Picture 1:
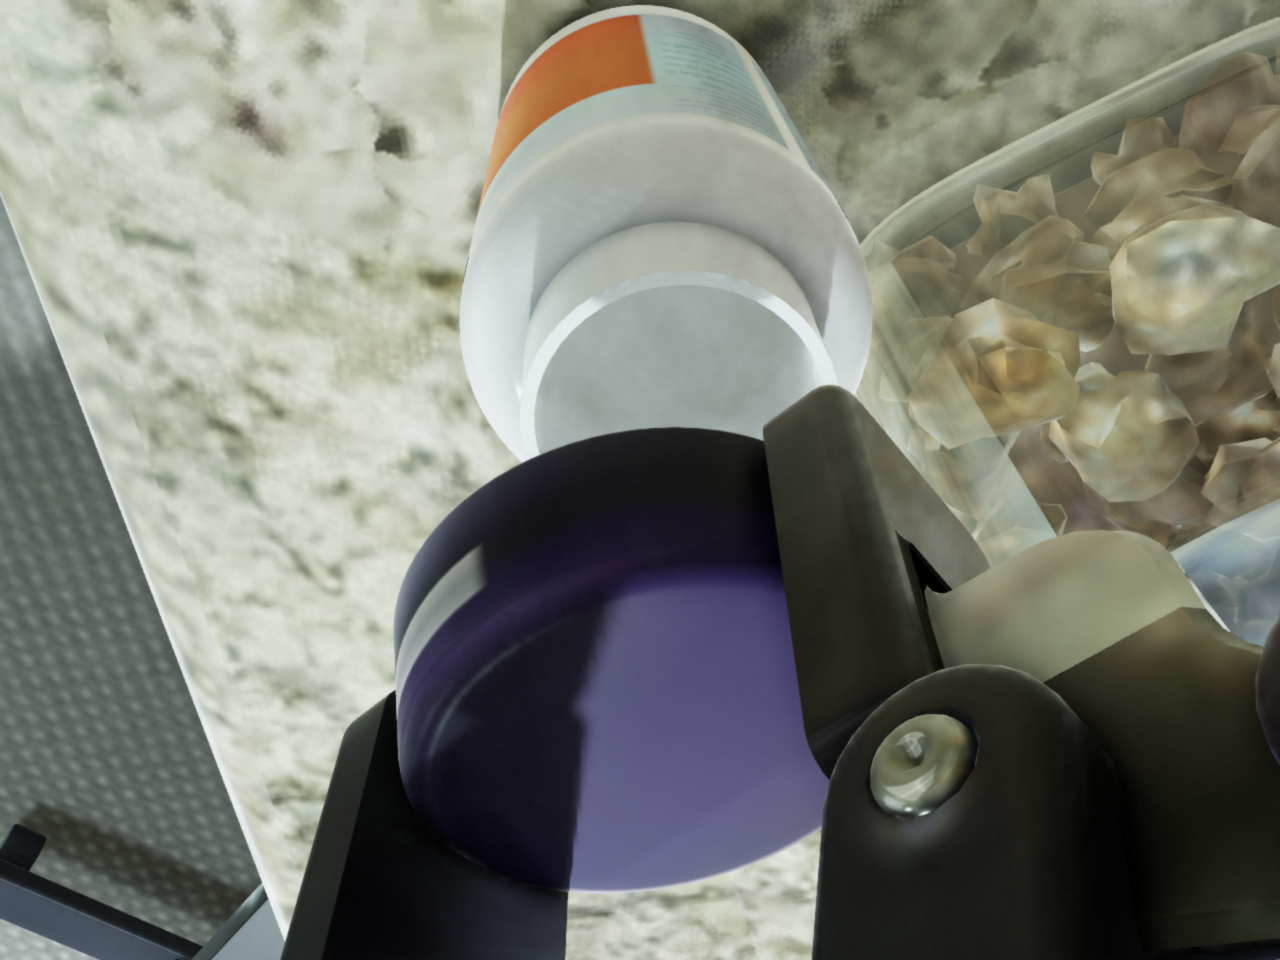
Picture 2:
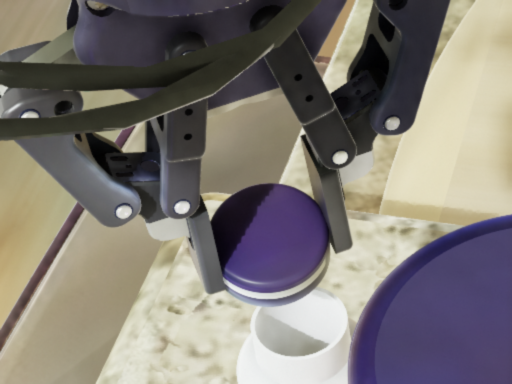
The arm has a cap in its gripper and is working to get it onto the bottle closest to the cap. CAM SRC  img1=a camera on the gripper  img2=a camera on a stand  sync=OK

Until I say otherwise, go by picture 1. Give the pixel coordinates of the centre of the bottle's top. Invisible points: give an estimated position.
(680, 422)
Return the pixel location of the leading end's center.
(636, 610)
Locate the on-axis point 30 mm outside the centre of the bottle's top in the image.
(704, 584)
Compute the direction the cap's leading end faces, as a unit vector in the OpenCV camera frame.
[-0.18, -0.65, 0.74]
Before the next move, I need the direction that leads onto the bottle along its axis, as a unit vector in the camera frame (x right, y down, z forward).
[-0.04, -0.50, 0.86]
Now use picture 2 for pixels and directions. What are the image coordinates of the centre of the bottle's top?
(298, 321)
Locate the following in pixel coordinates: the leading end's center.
(270, 254)
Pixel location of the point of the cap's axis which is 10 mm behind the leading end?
(268, 239)
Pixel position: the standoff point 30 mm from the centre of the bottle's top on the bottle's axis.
(288, 263)
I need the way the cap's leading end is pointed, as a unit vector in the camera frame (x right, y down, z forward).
[0.08, 0.53, 0.84]
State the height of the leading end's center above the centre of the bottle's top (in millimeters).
32.9
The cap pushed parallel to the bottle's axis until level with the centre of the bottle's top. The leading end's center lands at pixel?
(282, 318)
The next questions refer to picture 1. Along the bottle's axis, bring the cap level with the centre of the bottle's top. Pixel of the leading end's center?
(624, 427)
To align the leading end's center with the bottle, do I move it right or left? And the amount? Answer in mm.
5.9 mm right
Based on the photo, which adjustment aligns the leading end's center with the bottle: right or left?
Right
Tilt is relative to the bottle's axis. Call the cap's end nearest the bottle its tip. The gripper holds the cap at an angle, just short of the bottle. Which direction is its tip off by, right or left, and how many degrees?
Left, 6.9 degrees
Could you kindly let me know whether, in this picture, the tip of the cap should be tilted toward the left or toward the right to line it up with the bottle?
The tip should be tilted toward the right.
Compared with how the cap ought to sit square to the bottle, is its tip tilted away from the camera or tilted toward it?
Toward it
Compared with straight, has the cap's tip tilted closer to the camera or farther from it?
Closer to the camera.
